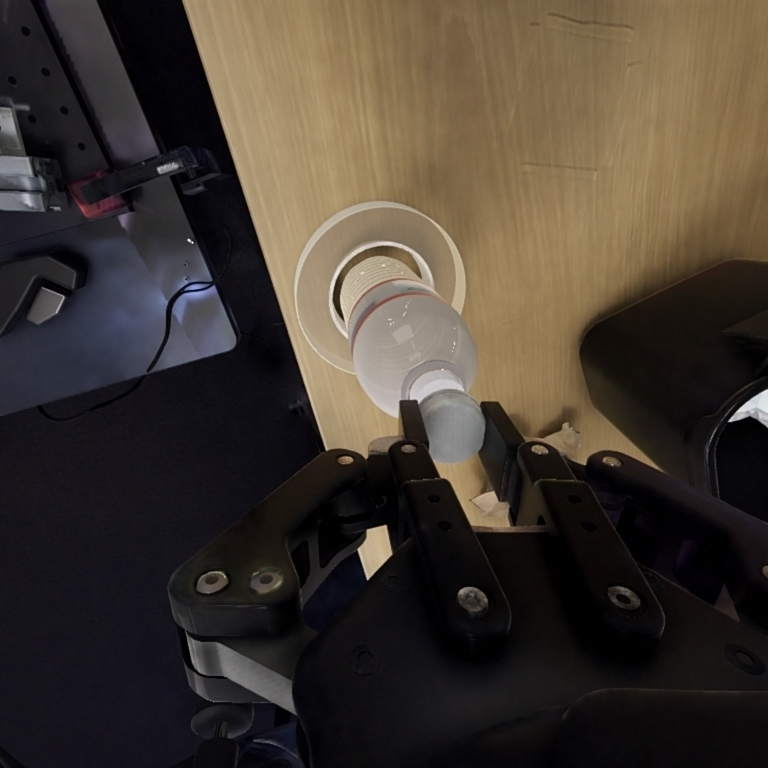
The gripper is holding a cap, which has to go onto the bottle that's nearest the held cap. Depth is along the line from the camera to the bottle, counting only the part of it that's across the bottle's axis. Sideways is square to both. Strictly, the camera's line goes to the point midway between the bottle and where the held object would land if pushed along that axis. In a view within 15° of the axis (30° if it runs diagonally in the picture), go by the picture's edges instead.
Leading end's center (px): [447, 420]
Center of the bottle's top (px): [440, 403]
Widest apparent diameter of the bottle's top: 54 px
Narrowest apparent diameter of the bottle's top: 46 px
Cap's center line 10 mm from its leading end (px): [451, 432]
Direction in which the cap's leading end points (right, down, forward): [-0.02, -0.37, 0.93]
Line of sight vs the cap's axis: 28°
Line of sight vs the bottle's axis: 32°
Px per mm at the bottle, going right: 2.4
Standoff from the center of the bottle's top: 7 mm
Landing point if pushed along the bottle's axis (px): [442, 411]
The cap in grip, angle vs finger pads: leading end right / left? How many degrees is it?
0°
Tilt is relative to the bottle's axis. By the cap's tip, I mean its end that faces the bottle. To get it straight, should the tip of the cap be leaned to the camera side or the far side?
Lean it 7° to the camera side.
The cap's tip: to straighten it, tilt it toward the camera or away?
Toward, by 7°.
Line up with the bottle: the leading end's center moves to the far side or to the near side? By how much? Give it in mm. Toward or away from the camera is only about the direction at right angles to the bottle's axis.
4 mm to the near side
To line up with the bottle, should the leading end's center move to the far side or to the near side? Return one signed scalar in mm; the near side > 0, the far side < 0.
4
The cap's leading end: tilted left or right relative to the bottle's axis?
Right
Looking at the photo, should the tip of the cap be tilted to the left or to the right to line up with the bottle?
To the left.
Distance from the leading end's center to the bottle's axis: 4 mm
